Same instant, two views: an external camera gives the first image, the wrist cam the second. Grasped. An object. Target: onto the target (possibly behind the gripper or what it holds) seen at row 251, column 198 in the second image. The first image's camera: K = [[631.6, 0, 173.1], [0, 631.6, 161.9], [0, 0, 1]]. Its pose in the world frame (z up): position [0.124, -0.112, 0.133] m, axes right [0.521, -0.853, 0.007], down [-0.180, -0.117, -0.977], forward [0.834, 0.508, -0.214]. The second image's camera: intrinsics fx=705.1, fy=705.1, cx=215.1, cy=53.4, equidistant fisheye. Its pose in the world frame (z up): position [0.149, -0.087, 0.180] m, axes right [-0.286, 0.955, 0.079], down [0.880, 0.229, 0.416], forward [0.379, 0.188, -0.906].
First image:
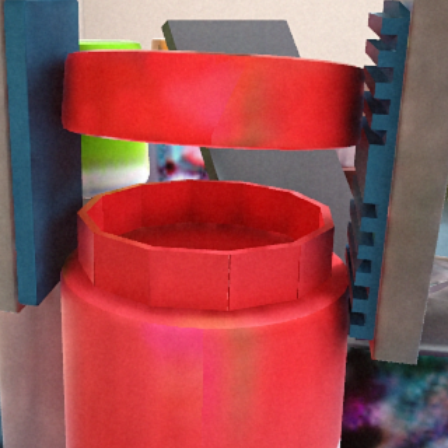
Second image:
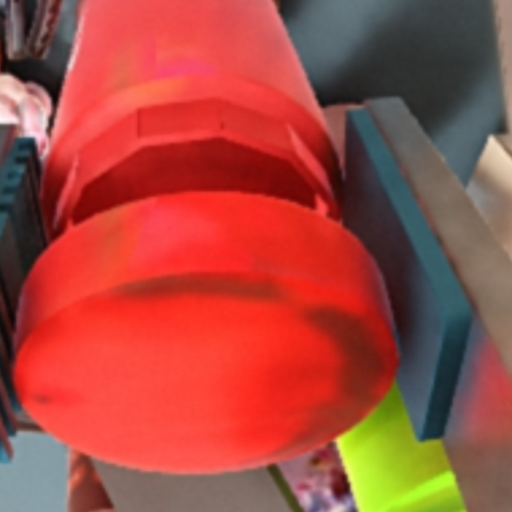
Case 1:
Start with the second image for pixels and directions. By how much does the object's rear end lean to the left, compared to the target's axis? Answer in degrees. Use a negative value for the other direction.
1

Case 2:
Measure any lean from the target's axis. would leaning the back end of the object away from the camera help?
no

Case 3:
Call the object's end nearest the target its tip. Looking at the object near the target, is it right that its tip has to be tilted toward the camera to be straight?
No

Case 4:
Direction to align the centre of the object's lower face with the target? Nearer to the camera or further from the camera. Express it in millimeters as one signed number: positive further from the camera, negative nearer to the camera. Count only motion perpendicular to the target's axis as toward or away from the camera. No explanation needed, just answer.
-2

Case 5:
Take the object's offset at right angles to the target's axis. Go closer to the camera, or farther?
Closer.

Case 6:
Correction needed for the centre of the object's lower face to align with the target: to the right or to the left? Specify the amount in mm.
0 mm
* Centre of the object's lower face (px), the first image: (209, 135)
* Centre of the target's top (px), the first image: (205, 209)
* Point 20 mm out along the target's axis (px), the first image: (207, 87)
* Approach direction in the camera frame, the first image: [-0.01, 0.98, 0.21]
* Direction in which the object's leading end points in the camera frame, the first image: [-0.05, 0.99, 0.11]
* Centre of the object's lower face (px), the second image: (203, 320)
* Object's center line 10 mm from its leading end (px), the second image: (207, 383)
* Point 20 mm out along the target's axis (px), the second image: (207, 357)
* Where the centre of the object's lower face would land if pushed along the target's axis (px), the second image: (197, 260)
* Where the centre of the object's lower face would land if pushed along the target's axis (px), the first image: (207, 206)

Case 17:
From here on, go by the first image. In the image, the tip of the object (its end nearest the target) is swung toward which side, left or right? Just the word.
left

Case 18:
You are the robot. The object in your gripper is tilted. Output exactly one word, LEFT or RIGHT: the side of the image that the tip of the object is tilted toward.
LEFT
